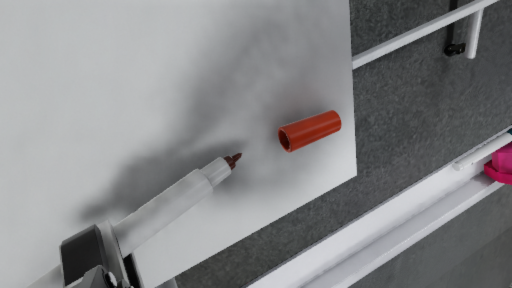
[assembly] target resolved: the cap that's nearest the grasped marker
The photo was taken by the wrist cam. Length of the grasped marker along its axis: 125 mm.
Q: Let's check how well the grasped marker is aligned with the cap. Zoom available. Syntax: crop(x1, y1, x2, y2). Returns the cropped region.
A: crop(180, 100, 320, 240)
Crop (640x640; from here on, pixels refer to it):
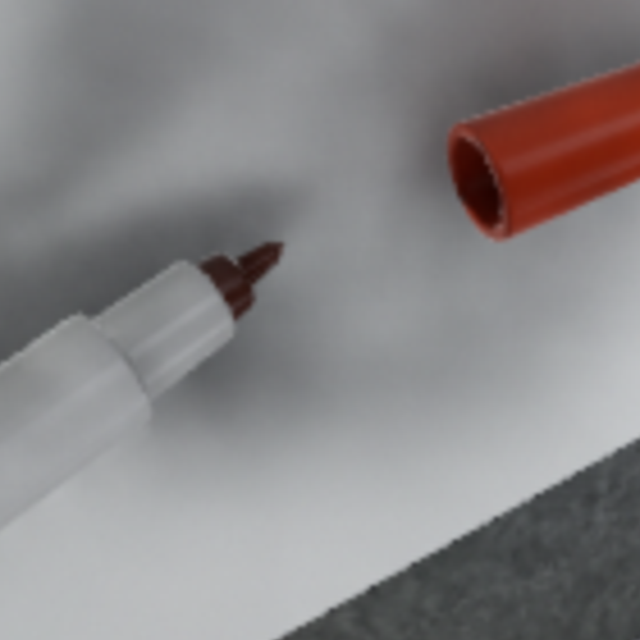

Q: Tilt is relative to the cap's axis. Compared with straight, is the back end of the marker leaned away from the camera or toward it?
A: Toward the camera

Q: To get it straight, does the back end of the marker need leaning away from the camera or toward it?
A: Away from the camera

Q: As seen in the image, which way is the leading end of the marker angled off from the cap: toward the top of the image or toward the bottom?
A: top

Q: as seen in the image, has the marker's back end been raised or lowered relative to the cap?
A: it's been lowered.

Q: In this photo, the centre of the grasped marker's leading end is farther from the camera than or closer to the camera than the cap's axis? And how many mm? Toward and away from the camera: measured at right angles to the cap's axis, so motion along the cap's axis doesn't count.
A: closer, 0.6 mm

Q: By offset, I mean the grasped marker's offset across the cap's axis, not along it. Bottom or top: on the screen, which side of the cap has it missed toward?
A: top

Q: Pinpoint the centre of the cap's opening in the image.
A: [476, 183]

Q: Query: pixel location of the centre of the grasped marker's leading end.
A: [284, 243]

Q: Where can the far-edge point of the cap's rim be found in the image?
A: [460, 189]

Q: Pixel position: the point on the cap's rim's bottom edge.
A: [493, 227]

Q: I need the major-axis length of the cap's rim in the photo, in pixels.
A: 93 px

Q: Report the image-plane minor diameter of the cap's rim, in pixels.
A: 35 px

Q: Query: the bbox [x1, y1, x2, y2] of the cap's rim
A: [453, 139, 500, 227]

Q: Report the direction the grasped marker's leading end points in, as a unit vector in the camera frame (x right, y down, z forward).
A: [0.74, -0.54, 0.40]

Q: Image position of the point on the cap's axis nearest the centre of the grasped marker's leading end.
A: [288, 256]

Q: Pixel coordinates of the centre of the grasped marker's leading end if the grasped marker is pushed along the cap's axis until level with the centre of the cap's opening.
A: [472, 170]
